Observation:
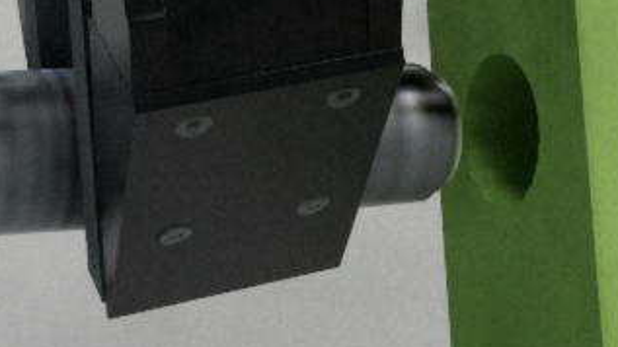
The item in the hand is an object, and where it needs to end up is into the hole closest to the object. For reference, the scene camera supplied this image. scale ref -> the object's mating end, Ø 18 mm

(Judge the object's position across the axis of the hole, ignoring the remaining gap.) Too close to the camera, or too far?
Too far.

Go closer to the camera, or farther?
Closer.
